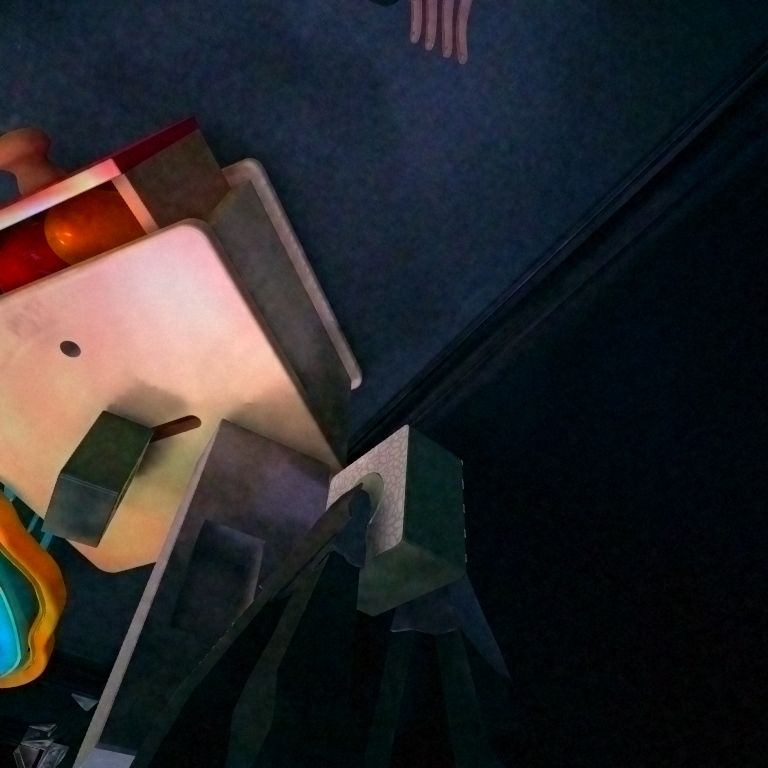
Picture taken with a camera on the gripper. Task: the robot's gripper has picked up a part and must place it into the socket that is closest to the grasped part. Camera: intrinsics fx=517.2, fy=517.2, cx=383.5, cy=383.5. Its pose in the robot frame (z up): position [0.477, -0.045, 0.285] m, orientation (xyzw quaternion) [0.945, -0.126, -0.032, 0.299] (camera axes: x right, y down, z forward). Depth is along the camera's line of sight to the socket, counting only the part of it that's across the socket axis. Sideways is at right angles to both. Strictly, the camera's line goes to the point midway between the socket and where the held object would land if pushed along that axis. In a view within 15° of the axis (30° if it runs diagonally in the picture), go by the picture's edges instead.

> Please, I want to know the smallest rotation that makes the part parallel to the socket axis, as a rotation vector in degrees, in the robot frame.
[-6, 7, 8]
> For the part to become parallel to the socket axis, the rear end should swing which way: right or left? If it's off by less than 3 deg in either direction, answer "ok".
left
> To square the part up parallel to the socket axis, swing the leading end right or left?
right
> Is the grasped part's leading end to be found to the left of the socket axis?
no
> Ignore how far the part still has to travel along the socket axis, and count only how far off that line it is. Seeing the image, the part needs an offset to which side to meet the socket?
The left
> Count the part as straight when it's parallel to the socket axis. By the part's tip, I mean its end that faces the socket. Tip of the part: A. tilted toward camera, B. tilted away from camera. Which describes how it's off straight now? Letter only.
B
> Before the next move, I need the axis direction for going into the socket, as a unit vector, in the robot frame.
[-0.73, -0.68, 0.00]
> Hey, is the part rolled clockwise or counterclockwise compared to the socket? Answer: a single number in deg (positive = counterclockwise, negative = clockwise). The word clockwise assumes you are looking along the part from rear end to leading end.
0
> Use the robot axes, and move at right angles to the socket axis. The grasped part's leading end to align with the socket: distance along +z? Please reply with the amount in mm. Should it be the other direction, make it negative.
-0.5
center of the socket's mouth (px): [222, 578]
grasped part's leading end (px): [350, 544]
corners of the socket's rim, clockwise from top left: [204, 518], [265, 541], [242, 648], [166, 626]
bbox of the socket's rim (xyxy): [166, 518, 265, 648]
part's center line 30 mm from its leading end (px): [417, 504]
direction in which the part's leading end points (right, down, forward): [-0.64, 0.53, 0.56]
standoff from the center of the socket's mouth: 36.7 mm
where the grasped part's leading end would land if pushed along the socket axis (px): [295, 604]
